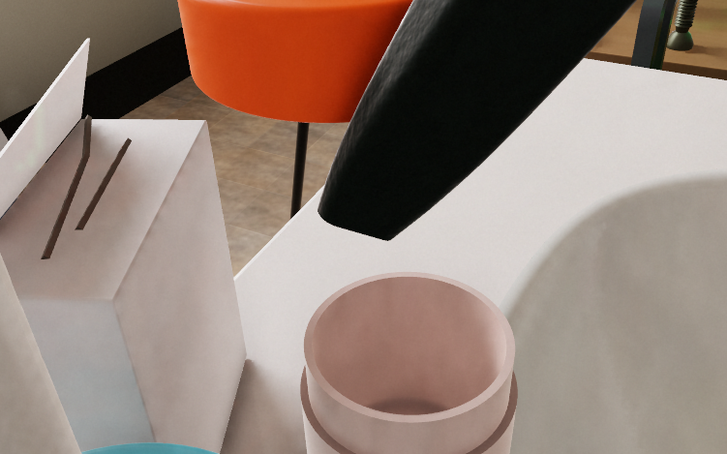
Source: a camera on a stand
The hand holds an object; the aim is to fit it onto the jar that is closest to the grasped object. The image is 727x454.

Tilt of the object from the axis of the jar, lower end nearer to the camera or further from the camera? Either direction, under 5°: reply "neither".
neither
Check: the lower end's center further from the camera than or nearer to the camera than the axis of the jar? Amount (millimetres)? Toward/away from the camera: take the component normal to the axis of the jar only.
further, 0.5 mm
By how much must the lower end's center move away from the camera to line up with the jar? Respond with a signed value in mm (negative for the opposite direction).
-0.5
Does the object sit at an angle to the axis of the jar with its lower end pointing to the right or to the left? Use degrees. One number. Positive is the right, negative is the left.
1
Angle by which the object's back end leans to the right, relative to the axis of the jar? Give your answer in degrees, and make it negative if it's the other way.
-1
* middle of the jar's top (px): [408, 338]
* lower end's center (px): [342, 54]
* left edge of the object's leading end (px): [194, 59]
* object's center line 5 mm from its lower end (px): [341, 28]
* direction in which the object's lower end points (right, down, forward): [0.04, 0.81, 0.58]
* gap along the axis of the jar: 72.1 mm
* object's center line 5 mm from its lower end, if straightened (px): [341, 28]
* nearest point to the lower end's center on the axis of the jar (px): [411, 54]
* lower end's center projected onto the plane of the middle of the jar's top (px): [356, 337]
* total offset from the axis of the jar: 12.6 mm
